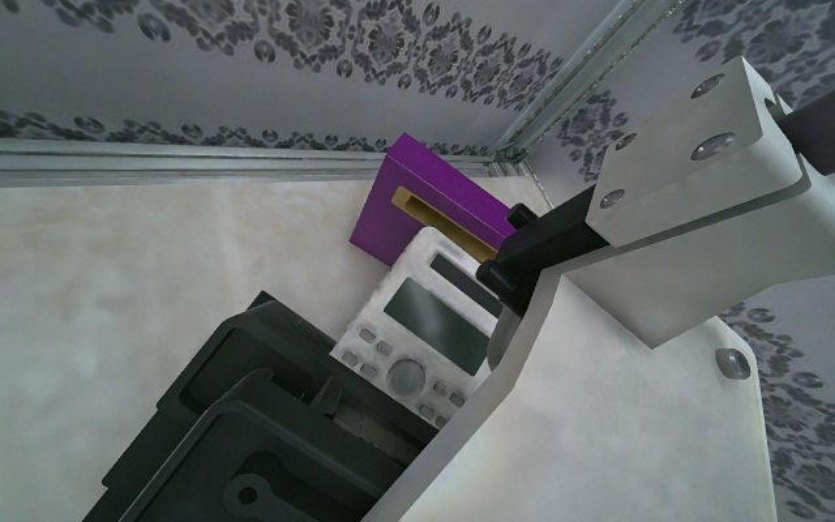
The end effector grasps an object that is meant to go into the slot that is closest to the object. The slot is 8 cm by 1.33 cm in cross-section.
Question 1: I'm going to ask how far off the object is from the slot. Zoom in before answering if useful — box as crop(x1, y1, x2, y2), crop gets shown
crop(250, 160, 590, 500)
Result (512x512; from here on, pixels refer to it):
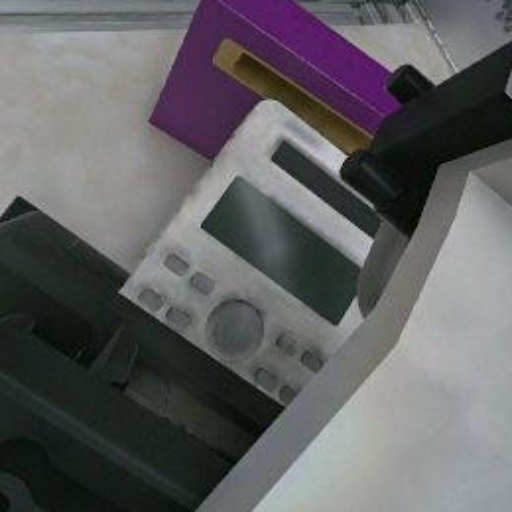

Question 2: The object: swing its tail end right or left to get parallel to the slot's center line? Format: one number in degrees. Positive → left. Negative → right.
-15

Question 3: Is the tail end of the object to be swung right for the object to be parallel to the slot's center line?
yes

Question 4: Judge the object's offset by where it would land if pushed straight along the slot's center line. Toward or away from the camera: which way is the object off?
Away from the camera

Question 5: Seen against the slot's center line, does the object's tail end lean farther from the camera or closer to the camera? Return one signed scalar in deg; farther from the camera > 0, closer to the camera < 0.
18

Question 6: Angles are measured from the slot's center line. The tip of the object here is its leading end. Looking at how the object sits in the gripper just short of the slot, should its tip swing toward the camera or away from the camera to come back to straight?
Its tip should swing 18° away from the camera.

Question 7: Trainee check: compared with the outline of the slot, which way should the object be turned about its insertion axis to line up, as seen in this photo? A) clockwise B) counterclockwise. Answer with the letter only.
A

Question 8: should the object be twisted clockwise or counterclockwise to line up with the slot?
clockwise

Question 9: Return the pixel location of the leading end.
(343, 158)

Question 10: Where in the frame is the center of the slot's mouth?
(323, 120)

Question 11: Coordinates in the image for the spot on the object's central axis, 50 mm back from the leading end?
(269, 268)

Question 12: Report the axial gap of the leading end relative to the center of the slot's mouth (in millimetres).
8.4 mm

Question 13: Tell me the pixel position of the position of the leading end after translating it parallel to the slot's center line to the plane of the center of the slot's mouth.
(348, 142)

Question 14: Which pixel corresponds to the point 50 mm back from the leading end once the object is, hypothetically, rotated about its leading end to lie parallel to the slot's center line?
(305, 279)

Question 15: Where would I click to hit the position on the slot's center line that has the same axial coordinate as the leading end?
(317, 136)
